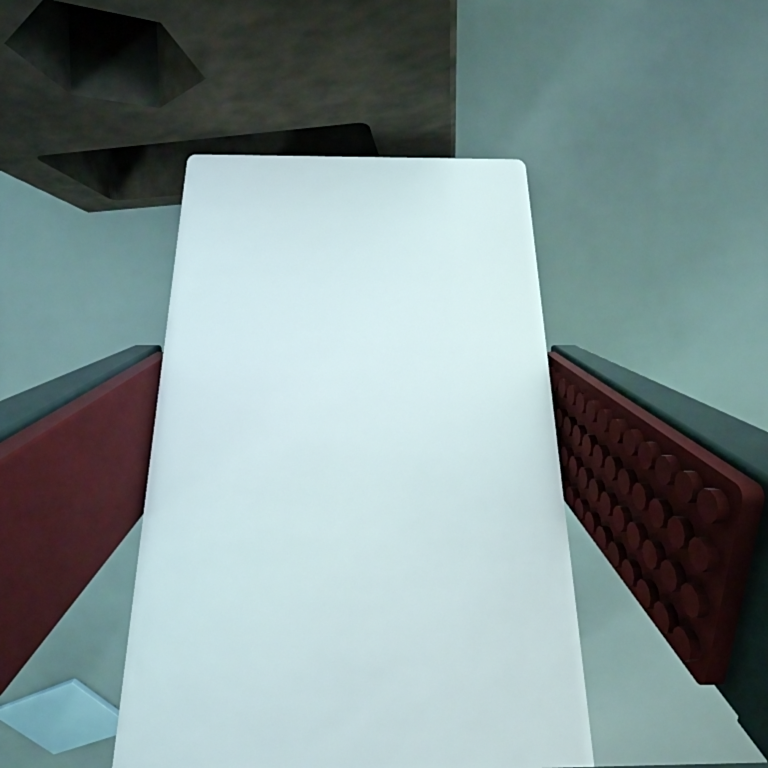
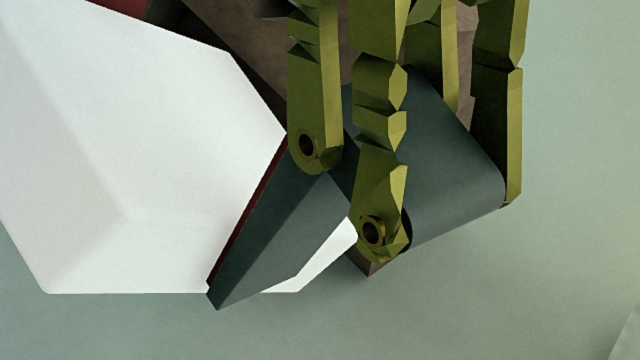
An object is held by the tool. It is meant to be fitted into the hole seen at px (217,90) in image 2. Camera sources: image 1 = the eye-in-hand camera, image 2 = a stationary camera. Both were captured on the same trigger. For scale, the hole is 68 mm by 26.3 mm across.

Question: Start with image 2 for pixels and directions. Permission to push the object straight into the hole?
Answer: Not yet. Tilt the object's rear end 12° toward the bottom of the picture and 14° to the far side, pivoting on its leading end. Roll it 10° counterclockwise, as seen from its rear end. Move the object 0.023 m toward the top of the picture and 0.018 m to the far side. Then slide it straight in.
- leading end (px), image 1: (358, 193)
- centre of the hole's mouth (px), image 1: (221, 167)
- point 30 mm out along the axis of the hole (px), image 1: (227, 305)
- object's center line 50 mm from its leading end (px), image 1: (358, 418)
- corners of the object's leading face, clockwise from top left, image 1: (185, 149), (526, 155), (497, 228), (217, 225)
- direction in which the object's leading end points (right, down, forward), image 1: [-0.01, -0.95, 0.31]
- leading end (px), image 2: (262, 169)
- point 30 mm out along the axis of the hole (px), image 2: (140, 100)
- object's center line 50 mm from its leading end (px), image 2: (160, 150)
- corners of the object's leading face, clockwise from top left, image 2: (168, 107), (229, 50), (363, 237), (296, 295)
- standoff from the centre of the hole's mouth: 0.007 m
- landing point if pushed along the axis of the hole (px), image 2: (278, 166)
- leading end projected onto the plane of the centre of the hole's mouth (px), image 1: (357, 161)
